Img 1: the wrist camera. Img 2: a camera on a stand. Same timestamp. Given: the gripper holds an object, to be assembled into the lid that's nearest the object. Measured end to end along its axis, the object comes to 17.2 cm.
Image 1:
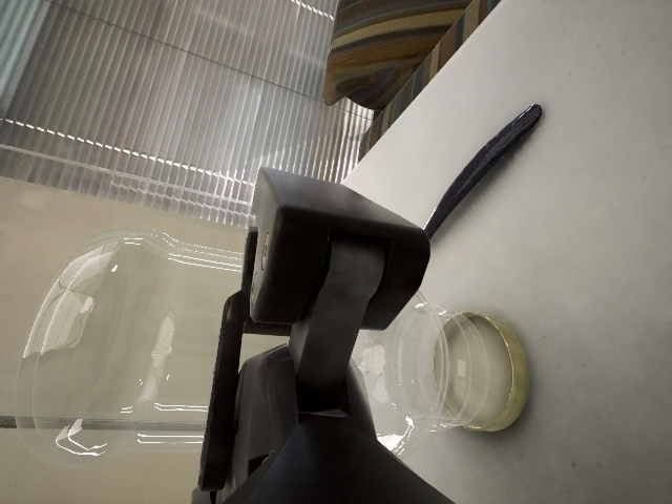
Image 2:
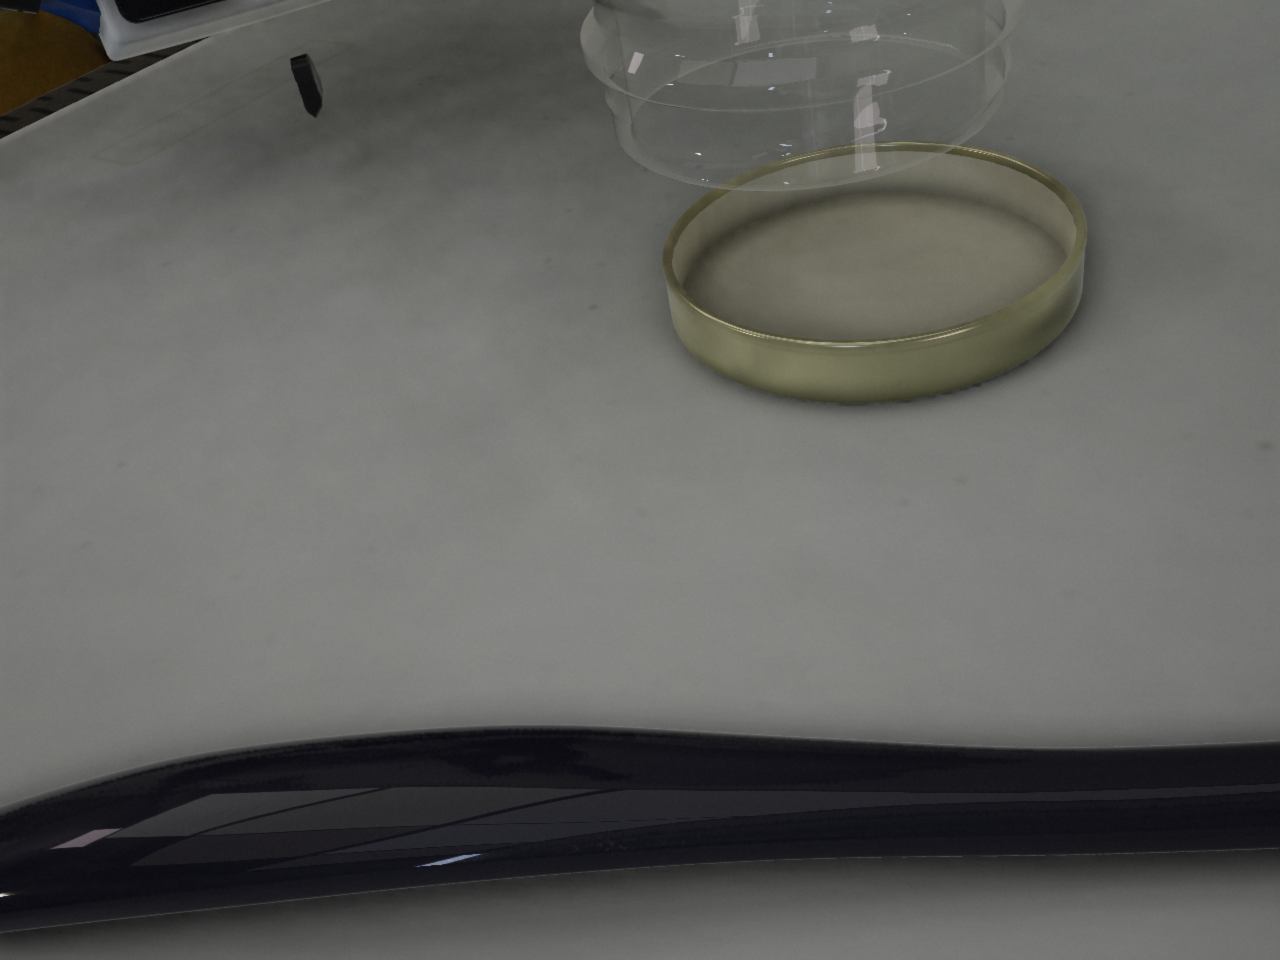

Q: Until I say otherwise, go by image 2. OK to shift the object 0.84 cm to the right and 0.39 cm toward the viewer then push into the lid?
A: Yes. It's already straight, so go ahead.
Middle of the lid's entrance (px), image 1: (466, 366)
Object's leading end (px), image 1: (448, 365)
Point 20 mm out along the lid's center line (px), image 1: (437, 363)
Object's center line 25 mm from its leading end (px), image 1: (409, 361)
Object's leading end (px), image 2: (805, 107)
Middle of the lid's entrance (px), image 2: (867, 230)
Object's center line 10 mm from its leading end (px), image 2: (800, 42)
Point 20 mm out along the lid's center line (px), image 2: (862, 110)
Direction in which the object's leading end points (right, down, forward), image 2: [0.15, 0.78, 0.60]
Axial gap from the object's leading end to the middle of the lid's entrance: 1.99 cm
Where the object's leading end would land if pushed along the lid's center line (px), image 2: (814, 224)
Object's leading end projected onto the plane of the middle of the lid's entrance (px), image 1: (477, 368)
